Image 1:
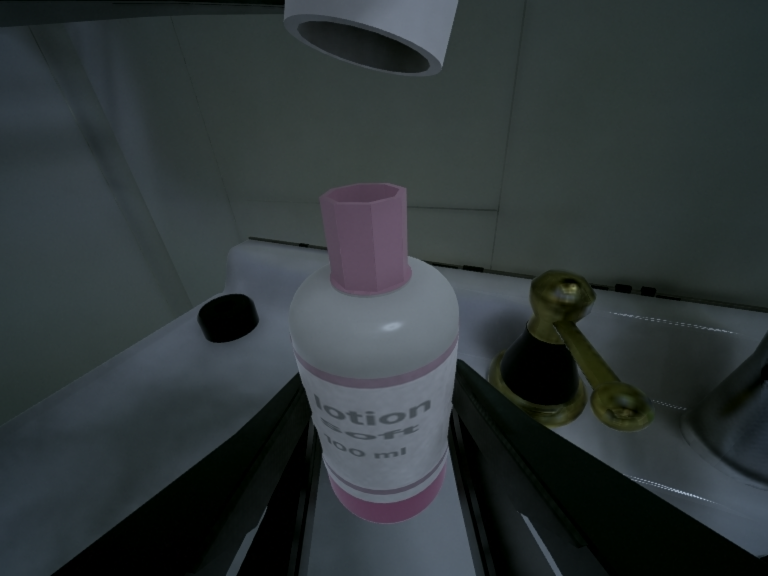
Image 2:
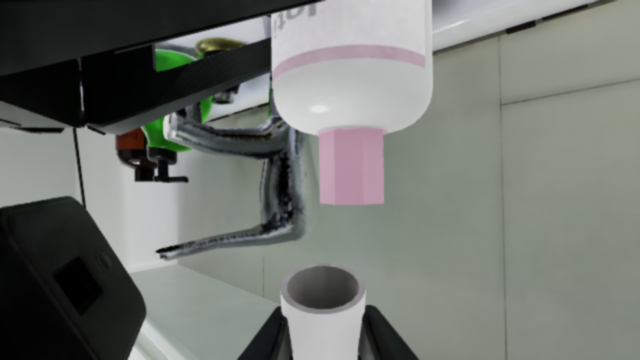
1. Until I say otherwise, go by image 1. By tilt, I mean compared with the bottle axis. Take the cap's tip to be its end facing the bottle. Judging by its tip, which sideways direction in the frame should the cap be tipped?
Right
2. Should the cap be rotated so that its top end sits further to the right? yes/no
no
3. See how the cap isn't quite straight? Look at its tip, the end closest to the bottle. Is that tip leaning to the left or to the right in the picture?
Left
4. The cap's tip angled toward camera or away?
toward
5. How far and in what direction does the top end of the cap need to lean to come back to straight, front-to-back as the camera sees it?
5° toward the camera
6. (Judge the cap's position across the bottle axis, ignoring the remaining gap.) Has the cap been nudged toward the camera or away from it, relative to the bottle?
Toward it
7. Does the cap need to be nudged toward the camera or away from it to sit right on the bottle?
Away from it
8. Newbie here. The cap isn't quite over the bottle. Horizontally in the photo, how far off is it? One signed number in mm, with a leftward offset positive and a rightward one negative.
-3 mm
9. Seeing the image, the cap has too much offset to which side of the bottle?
The right
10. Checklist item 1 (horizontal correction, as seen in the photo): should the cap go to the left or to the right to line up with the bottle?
Left
